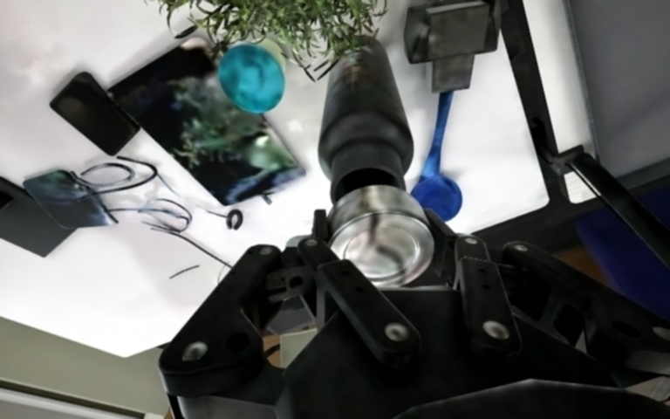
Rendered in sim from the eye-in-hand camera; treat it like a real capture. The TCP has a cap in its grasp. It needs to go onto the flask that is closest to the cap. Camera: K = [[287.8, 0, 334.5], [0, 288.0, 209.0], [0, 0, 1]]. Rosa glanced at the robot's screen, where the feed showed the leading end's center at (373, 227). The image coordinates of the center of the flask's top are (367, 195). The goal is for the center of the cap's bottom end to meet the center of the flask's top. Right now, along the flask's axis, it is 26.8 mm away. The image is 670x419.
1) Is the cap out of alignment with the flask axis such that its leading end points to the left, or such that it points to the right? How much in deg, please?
Left, 5.9°
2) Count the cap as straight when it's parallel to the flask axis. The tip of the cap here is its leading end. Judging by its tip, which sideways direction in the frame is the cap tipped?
Left
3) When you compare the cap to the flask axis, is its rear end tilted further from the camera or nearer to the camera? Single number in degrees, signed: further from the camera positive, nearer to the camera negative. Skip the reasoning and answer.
-7.4
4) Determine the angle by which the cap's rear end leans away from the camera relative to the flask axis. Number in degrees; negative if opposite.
-7.4
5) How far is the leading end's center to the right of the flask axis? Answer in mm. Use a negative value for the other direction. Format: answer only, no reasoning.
2.2
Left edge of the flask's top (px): (329, 198)
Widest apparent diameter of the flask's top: 77 px
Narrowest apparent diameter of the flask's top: 58 px
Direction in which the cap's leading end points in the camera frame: [-0.05, -0.58, 0.81]
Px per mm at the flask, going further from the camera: 1.2
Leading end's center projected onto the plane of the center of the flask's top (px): (371, 196)
